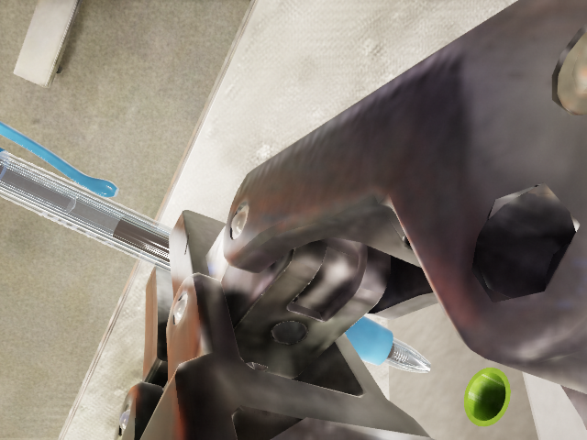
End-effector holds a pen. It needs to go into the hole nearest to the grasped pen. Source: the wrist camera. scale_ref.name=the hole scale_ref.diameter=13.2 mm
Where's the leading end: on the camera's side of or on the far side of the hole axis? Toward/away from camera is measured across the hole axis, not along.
Camera's side
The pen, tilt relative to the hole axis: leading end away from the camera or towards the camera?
Towards
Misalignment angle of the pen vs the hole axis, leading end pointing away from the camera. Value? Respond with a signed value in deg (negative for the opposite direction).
-9
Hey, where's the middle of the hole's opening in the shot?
(486, 396)
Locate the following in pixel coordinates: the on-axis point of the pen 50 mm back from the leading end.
(252, 287)
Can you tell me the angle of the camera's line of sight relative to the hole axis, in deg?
47 degrees
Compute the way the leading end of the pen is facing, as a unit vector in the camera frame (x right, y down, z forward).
[0.89, 0.43, 0.15]
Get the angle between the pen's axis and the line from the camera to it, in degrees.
61 degrees
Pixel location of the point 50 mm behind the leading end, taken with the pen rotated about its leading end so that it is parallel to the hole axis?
(260, 286)
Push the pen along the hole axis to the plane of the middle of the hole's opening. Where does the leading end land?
(490, 398)
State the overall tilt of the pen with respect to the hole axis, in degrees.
9 degrees
